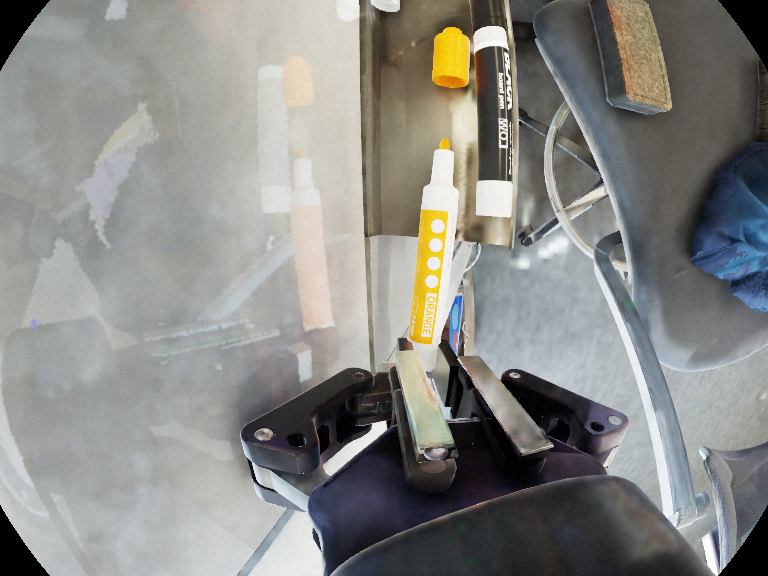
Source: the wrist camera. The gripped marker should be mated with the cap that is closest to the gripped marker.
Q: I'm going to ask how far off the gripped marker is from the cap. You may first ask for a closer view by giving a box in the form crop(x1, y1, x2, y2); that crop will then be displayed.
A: crop(380, 70, 550, 240)
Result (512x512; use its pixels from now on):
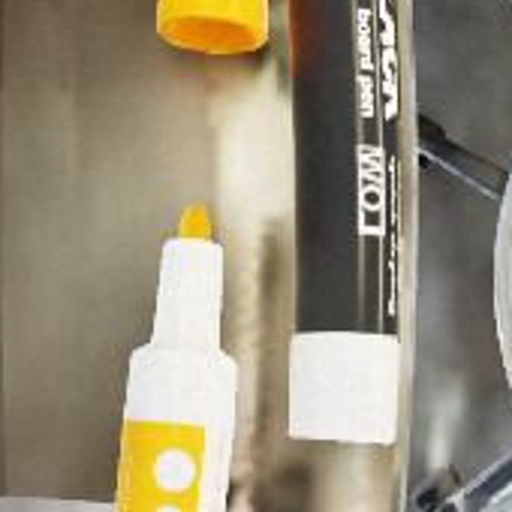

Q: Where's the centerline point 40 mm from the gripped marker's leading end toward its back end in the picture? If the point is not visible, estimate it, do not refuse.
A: (175, 452)

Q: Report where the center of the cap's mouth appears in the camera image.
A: (211, 34)

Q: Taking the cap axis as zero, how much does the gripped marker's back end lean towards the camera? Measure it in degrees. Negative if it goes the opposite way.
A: 5

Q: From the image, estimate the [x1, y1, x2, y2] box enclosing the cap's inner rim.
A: [169, 18, 254, 49]

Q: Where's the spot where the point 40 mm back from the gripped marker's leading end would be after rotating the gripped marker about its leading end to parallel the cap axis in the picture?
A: (174, 451)

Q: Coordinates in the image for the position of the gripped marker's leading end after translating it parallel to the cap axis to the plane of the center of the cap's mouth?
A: (207, 34)

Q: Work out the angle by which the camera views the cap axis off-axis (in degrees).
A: 68°

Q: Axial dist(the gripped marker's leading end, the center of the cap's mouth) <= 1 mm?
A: No

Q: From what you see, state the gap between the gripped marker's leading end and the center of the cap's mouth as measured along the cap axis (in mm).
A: 30.7 mm

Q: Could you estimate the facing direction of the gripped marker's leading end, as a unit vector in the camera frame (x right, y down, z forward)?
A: [0.08, -0.97, -0.23]

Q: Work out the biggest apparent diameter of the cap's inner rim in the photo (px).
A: 85 px

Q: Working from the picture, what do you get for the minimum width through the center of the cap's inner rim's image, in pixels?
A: 30 px
